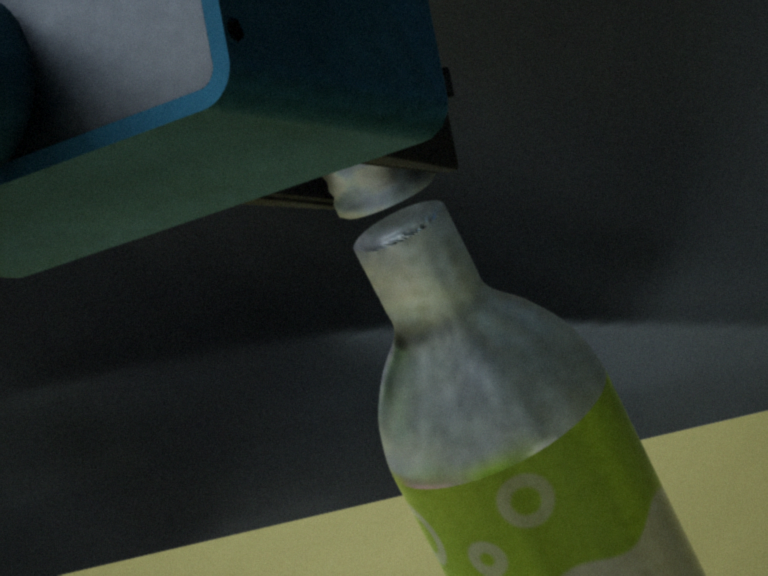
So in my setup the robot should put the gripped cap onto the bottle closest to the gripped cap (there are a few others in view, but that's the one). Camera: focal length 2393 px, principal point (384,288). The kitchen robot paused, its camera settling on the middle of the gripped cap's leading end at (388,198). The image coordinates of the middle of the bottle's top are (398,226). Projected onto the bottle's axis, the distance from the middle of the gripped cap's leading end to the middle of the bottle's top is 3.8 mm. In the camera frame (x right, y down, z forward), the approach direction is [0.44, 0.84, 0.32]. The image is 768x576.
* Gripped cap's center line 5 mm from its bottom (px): (381,181)
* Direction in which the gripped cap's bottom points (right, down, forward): [0.41, 0.89, 0.21]
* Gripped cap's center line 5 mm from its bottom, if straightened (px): (380,182)
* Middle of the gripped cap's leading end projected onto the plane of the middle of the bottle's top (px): (394,210)
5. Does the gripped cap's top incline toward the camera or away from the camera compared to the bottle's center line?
Away
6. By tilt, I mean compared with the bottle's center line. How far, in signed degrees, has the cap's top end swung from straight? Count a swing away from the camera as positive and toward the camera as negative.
+6°
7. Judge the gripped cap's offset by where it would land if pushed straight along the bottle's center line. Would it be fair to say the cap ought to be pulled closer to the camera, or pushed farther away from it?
pulled
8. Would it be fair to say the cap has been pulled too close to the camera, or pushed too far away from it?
pushed
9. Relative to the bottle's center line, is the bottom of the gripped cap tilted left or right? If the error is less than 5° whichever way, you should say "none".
none
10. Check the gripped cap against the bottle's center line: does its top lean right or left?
Right
